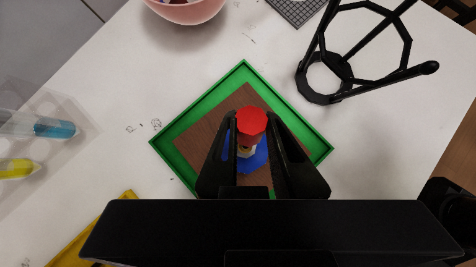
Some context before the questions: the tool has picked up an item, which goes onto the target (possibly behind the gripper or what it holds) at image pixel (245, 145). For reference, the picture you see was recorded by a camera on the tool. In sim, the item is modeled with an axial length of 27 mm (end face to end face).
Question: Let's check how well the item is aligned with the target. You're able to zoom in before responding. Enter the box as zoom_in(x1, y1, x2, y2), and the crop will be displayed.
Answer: zoom_in(200, 90, 300, 190)
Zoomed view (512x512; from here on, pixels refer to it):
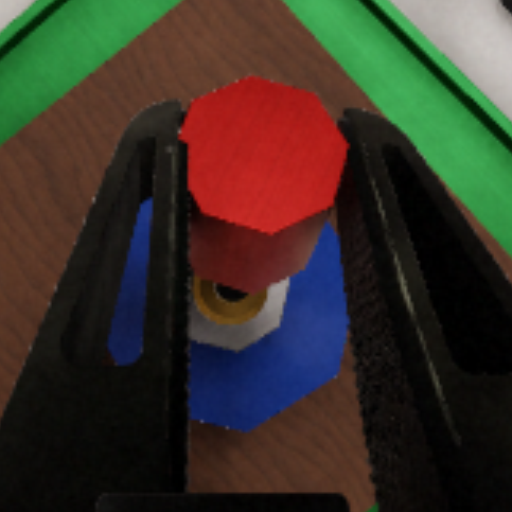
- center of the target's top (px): x=233, y=284
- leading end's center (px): x=245, y=223
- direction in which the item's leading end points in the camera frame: [-0.02, 0.39, 0.92]
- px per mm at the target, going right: 5.1
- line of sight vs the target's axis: 4 degrees
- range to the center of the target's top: 15.6 cm
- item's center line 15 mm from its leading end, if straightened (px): x=251, y=211
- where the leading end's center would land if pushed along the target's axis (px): x=238, y=235
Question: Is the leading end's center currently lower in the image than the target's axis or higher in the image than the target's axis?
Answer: higher
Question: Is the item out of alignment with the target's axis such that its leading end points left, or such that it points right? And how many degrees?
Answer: 1 degree left
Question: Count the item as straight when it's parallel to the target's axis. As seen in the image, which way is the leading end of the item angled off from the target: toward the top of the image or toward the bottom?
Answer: bottom
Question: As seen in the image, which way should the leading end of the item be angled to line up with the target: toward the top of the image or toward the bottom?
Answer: top
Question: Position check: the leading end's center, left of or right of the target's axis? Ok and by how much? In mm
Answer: 1.2 mm right
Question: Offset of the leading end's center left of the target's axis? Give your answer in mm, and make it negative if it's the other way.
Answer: -1.2
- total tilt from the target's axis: 16 degrees
